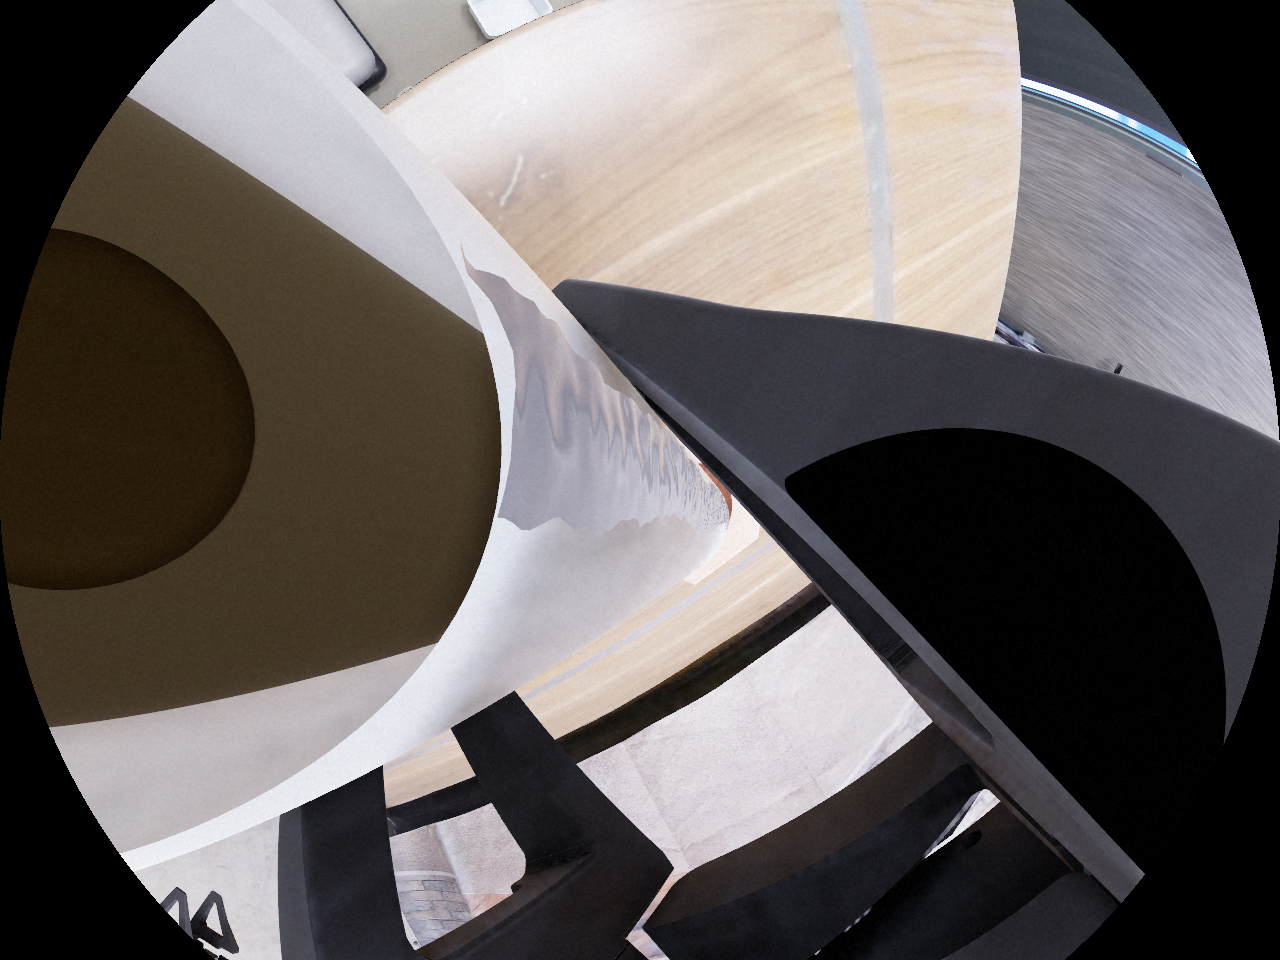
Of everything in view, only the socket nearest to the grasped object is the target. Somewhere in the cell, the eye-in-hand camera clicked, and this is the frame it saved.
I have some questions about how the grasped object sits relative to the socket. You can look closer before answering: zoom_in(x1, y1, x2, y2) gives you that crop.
zoom_in(390, 340, 770, 720)
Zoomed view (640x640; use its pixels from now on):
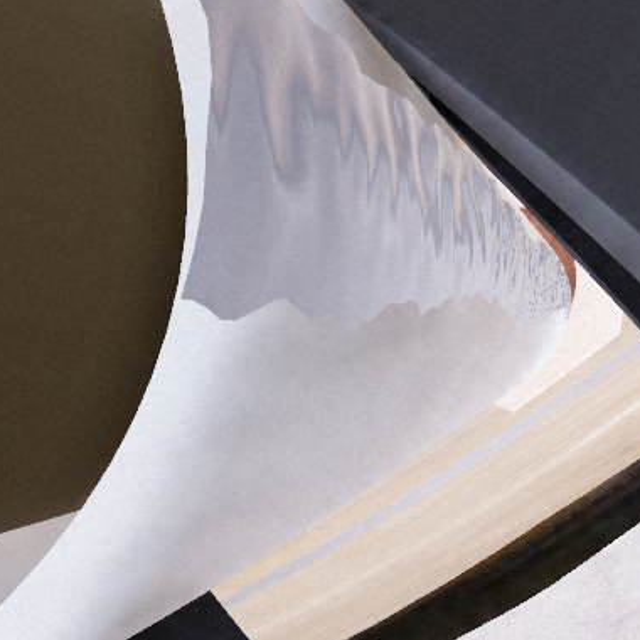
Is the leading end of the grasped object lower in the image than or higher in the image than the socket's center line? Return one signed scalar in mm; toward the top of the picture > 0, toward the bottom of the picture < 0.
-4
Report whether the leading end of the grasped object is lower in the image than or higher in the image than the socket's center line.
Lower
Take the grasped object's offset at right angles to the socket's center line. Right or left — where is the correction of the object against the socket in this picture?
Left
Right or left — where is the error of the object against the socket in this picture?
Right
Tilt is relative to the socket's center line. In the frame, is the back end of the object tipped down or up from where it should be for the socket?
up
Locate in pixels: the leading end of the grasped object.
(482, 303)
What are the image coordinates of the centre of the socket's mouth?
(495, 281)
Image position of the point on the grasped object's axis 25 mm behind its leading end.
(464, 301)
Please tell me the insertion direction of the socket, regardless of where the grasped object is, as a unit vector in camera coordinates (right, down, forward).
[0.28, 0.00, 0.96]
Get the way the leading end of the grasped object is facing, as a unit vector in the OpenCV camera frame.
[0.25, 0.11, 0.96]
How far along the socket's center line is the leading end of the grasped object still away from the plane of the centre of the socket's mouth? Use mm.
Hard to tell when looking along the axis: about 18 to 41 mm. A look from the side would settle it.
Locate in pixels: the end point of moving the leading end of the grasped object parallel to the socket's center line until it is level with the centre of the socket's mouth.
(501, 295)
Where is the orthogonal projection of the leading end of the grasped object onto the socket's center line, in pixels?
(475, 287)
